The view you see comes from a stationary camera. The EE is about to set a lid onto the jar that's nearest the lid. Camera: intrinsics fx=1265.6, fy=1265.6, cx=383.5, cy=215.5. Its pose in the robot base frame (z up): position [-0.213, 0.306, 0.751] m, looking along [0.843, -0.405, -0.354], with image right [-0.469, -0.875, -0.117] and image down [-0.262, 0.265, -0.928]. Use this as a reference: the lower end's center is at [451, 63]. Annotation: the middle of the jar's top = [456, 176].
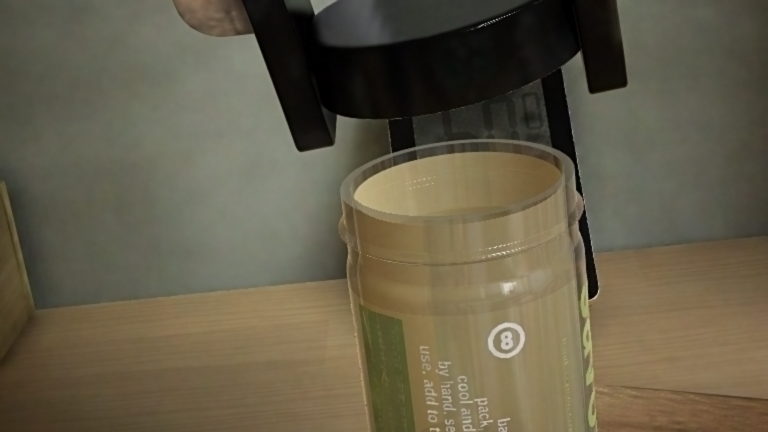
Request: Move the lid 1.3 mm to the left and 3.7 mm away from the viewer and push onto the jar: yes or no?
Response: No. Tilt the lid's upper end 8 degrees to the right and 4 degrees away from the viewer, pivoting on its lower end. Then make that move, and push it straight on.
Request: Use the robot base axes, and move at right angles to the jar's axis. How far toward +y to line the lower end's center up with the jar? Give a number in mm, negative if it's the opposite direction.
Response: -0.7
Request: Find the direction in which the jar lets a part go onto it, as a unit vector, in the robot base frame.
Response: [0.00, 0.00, -1.00]
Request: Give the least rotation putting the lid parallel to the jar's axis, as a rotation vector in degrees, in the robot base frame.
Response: [9, -1, 0]
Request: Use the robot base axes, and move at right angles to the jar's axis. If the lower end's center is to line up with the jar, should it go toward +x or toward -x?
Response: +x
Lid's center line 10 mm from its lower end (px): [438, 11]
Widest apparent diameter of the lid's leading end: 277 px
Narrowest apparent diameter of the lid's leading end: 84 px
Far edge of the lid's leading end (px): [446, 25]
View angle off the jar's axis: 71 degrees
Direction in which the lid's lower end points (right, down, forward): [0.25, 0.88, 0.40]
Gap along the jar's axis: 23.3 mm
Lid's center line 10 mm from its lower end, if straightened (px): [446, 9]
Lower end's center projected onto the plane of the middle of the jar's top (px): [463, 182]
